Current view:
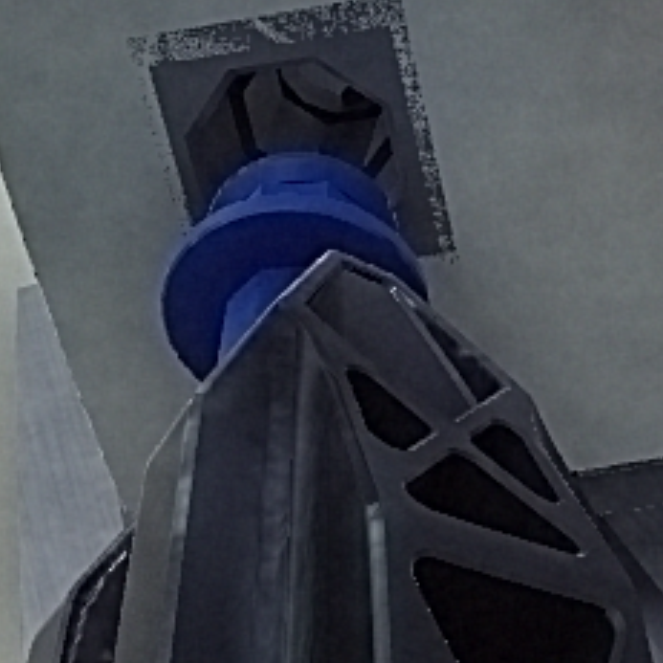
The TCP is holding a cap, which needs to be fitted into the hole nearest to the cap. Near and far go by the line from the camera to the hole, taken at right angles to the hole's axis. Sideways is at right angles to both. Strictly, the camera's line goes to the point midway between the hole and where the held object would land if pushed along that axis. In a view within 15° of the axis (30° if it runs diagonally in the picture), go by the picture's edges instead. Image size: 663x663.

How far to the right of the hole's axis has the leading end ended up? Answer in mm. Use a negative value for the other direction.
2.8

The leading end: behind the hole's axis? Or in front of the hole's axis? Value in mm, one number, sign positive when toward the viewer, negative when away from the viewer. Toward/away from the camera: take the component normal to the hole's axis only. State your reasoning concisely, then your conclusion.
Leading end at x=303, y=223, hole at x=296, y=159
Gap along the axis ≈ 3.6 mm
Pushed straight in, it lands at x=309, y=207
Its miss has a component of 39.1 px away from the viewer
Scale that way ≈ 9.09 px/mm
Offset = 39.1 / 9.09 = 4.3 mm
=> -4.3

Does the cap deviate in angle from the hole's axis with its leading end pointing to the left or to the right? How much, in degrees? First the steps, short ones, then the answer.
Leading end at x=303, y=223
10 mm back along its center line: x=298, y=283
If it were straight, that would be at x=284, y=272
The difference has a component of 16.3 px to the right
At about 11.34 px/mm, that's 16.3 / 11.34 = 1.4 mm
Its rear end leans asin(1.4 / 10) = 8° that way, so its leading end points to the left
=> Left, 8 deg

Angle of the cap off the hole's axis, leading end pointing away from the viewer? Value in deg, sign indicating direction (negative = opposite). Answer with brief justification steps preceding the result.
Leading end at x=303, y=223
10 mm back along its center line: x=298, y=283
If it were straight, that would be at x=284, y=272
The difference has a component of 5.9 px away from the viewer
At about 9.56 px/mm, that's 5.9 / 9.56 = 0.6 mm
Its rear end leans asin(0.6 / 10) = 3° that way, so its leading end points toward the viewer
=> -3
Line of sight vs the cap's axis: 33 deg
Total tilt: 9 deg
